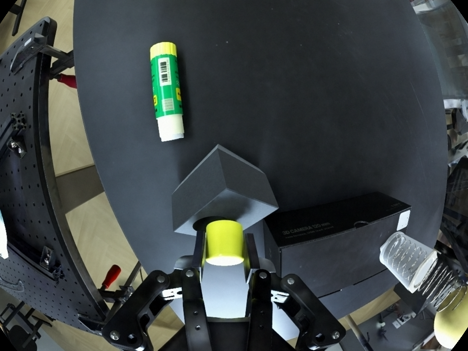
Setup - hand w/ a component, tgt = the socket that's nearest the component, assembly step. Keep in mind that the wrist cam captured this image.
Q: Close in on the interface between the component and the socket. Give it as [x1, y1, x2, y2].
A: [160, 170, 270, 280]
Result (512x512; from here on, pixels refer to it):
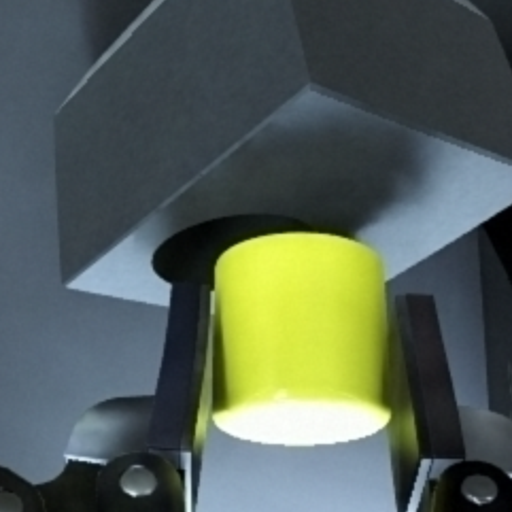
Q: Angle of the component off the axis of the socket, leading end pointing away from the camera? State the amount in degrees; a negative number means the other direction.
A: 1
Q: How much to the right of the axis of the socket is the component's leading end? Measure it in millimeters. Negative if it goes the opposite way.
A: 11.1
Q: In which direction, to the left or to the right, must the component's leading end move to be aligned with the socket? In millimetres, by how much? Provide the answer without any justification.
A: left, 11.1 mm
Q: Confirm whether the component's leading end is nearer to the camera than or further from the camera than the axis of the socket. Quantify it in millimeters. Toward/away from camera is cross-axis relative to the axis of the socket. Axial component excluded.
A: nearer, 3.2 mm
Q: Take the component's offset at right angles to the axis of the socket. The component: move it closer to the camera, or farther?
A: Farther
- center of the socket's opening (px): (235, 255)
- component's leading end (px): (299, 270)
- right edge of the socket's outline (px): (318, 239)
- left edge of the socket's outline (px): (153, 269)
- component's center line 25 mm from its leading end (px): (301, 400)
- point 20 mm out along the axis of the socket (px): (253, 352)
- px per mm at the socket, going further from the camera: 2.3
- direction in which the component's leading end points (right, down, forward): [-0.03, -0.76, 0.65]
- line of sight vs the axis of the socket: 64 deg
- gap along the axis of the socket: 7.0 mm
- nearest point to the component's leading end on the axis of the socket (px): (241, 288)
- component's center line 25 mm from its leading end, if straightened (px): (327, 398)
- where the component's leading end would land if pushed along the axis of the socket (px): (292, 237)
